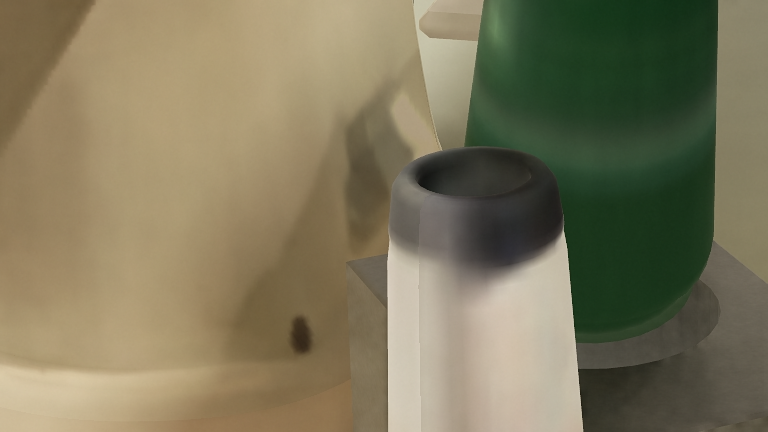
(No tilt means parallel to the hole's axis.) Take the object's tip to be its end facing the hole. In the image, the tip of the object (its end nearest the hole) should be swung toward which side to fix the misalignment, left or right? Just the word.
right

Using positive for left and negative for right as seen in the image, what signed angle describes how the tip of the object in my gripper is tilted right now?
3°

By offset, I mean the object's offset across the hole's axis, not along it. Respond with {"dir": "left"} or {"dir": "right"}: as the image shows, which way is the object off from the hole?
{"dir": "left"}

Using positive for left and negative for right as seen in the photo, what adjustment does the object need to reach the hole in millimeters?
-1.5 mm

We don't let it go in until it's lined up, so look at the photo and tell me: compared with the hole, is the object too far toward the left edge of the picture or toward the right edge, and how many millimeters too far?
Toward the left edge, 1.5 mm

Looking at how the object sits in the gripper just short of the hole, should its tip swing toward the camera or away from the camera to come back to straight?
Its tip should swing 14° toward the camera.

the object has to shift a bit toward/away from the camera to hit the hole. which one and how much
toward, 5.2 mm
